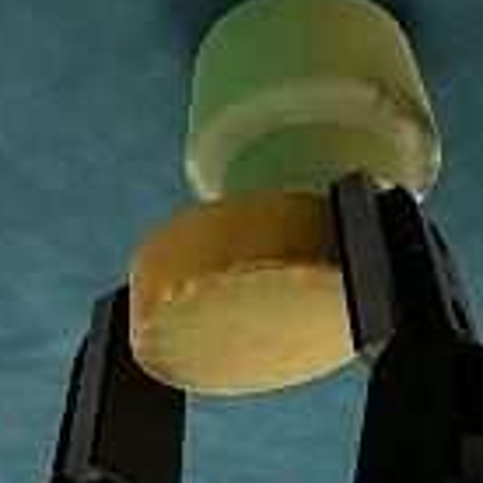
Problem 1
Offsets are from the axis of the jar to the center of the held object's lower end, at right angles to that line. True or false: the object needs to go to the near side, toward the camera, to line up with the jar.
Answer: False

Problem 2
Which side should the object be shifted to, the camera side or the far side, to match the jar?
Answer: The far side, 8.2 mm.

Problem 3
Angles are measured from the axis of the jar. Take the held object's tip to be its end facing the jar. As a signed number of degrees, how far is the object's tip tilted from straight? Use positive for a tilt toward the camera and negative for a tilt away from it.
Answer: +3°

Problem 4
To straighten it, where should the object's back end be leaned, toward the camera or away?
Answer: It should be leaned toward the camera.

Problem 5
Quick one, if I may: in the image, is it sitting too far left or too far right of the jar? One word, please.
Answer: left

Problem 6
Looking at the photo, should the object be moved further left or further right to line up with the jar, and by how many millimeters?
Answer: Further right, 13.9 mm

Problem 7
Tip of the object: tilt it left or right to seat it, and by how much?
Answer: Right by 6°

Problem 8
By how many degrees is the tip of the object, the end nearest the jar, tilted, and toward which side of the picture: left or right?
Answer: 6° to the left
